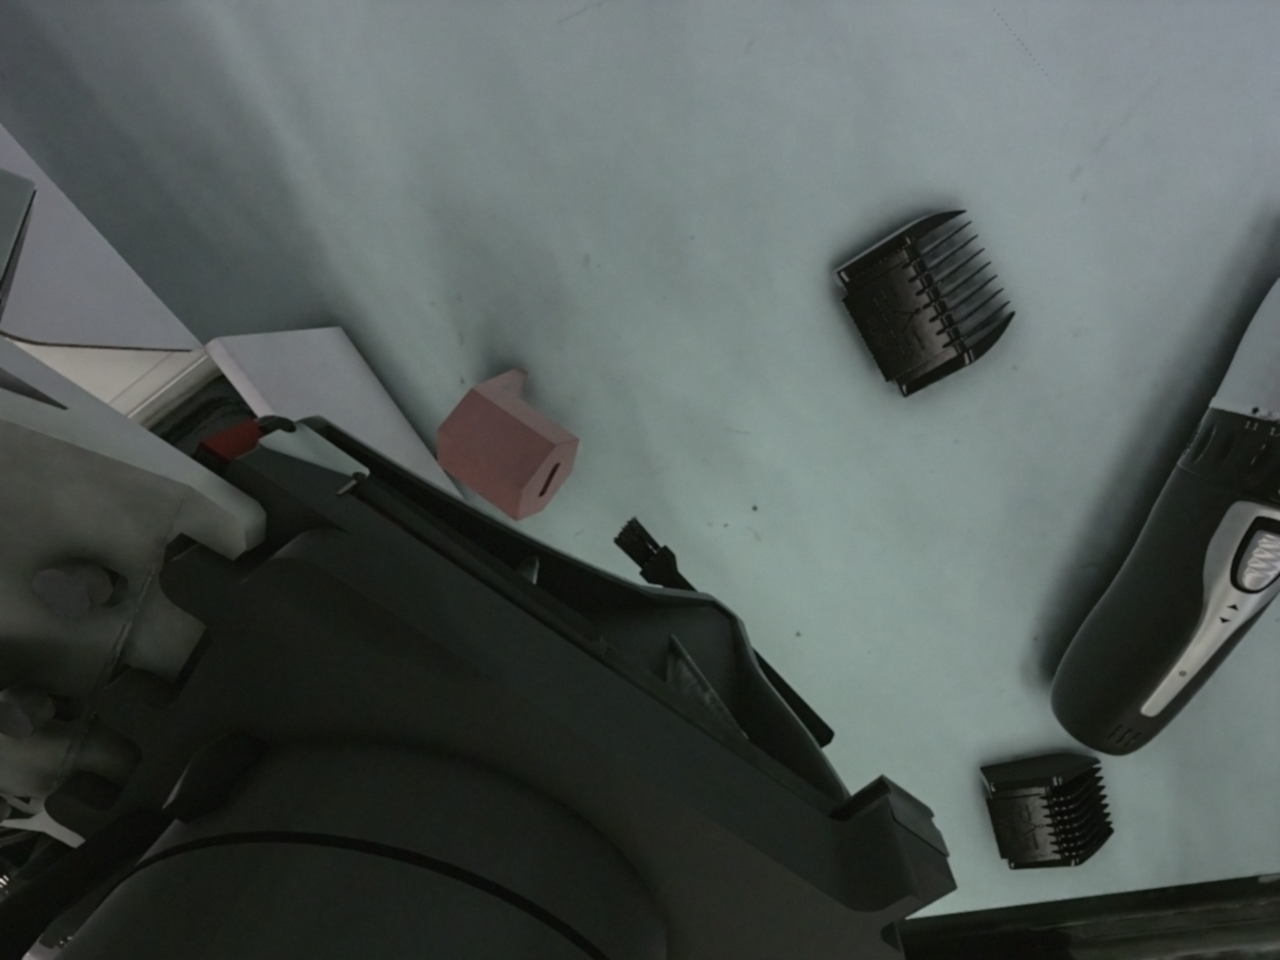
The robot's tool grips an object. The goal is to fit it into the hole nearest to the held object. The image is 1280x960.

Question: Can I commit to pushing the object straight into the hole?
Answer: Not yet. Swing the object's tail end 11° toward the top of the picture, pivoting on its leading end. Turn it 15° clockwise, as seen from its tail end. Move the object 0.7 mm toward the bottom of the picture and 4.4 mm away from the viewer. Then slide it straight in.
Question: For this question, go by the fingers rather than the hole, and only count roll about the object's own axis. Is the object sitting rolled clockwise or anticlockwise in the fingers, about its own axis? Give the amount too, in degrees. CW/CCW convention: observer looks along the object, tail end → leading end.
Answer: anticlockwise, 15°
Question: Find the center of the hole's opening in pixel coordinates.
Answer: [549, 480]
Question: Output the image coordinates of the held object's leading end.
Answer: [621, 527]
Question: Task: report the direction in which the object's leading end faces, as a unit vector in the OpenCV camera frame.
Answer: [-0.69, -0.70, 0.21]
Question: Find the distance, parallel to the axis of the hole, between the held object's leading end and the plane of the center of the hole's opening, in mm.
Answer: 27.9 mm
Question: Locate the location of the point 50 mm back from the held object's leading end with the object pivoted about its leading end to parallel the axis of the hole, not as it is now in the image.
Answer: [768, 629]
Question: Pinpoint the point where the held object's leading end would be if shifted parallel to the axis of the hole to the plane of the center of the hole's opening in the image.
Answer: [546, 475]
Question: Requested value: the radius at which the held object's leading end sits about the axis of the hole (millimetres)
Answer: 4.4 mm
